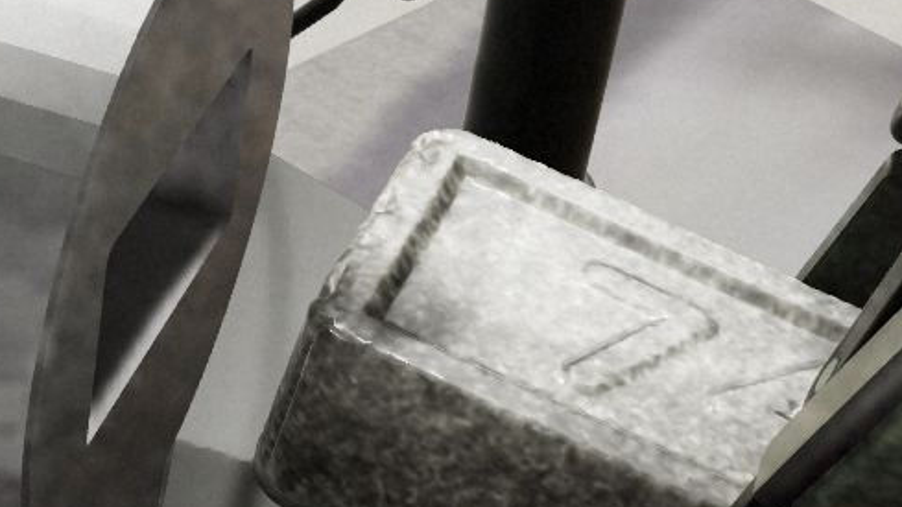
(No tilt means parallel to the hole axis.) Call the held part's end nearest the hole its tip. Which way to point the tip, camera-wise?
Away from the camera.
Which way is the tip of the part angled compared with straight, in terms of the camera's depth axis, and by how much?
Toward the camera, 4°
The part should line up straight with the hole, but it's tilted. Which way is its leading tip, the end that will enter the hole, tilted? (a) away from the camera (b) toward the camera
b
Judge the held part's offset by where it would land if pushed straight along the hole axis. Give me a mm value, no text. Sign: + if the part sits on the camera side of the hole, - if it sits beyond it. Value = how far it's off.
-7
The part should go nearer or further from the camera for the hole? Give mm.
Nearer, 7 mm.
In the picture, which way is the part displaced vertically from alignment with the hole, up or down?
Down
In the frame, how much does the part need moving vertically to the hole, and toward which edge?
1 mm, toward the top edge
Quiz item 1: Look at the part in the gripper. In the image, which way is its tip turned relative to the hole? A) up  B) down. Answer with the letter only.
A
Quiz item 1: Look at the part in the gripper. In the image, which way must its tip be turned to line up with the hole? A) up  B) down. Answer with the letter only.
B
